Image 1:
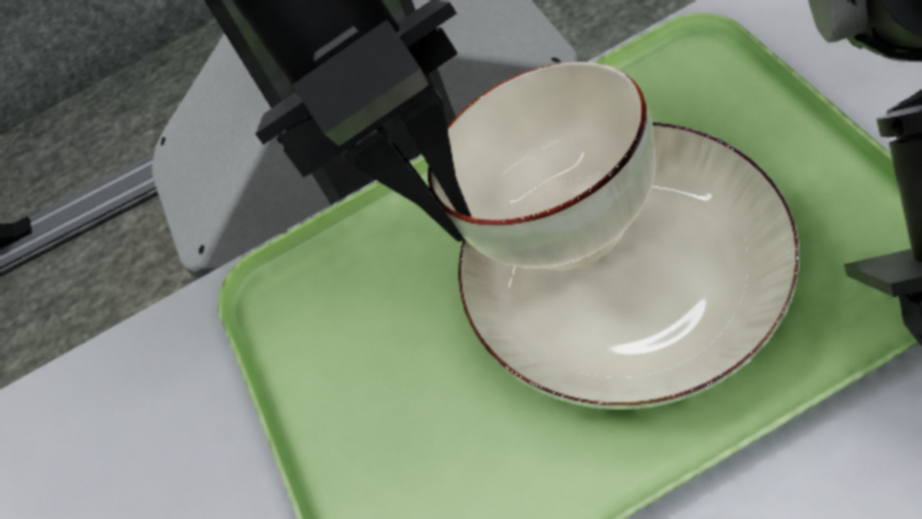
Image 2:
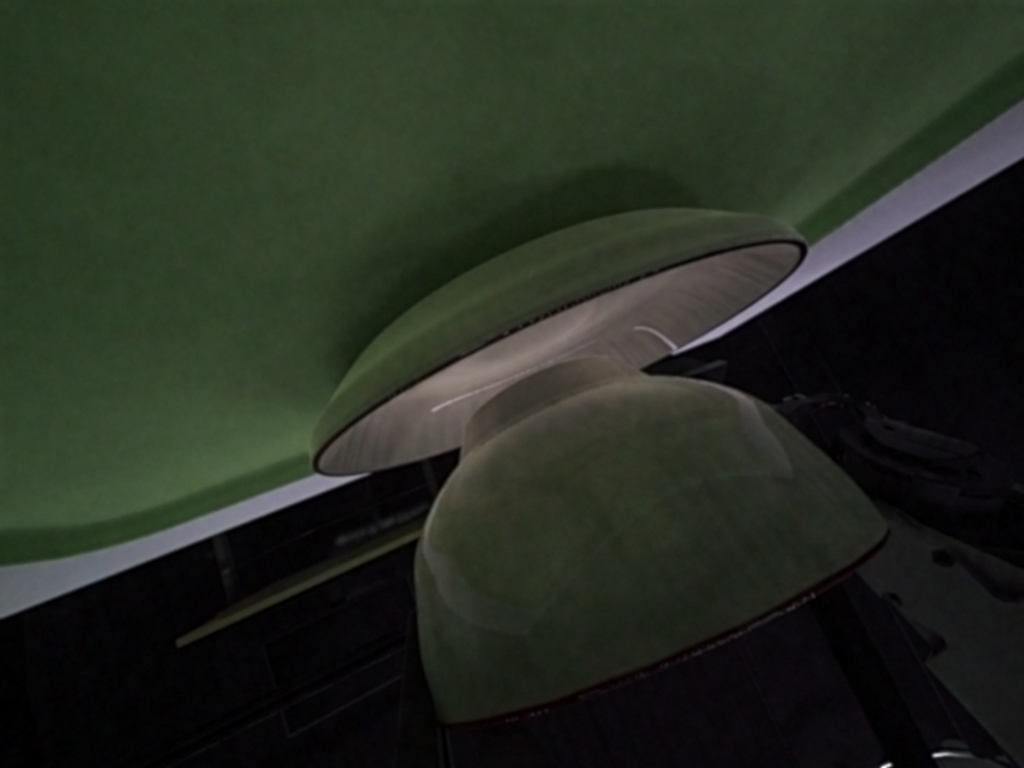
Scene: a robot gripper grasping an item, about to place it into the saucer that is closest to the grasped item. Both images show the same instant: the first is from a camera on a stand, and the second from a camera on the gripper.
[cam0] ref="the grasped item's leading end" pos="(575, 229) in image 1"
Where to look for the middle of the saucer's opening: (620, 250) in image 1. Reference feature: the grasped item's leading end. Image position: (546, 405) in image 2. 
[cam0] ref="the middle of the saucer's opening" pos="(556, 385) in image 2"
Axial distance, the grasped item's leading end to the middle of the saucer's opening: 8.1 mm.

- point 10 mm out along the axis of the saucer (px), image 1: (618, 239)
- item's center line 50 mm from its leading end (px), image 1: (543, 163)
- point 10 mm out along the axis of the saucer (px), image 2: (567, 408)
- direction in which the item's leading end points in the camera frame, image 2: [-0.36, -0.83, 0.42]
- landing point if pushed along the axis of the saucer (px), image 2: (536, 383)
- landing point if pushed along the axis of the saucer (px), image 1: (577, 237)
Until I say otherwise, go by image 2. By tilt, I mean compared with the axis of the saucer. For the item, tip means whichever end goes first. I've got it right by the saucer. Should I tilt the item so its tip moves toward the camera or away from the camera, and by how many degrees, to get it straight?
Tip toward the camera, 14.2°
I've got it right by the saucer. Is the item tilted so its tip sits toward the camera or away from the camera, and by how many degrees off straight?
Tip away from the camera, 14.2°
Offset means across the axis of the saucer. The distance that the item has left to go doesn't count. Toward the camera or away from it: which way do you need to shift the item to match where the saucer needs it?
Away
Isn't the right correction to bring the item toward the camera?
No
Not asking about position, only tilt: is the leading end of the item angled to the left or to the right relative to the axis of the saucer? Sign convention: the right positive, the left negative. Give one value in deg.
-0.9
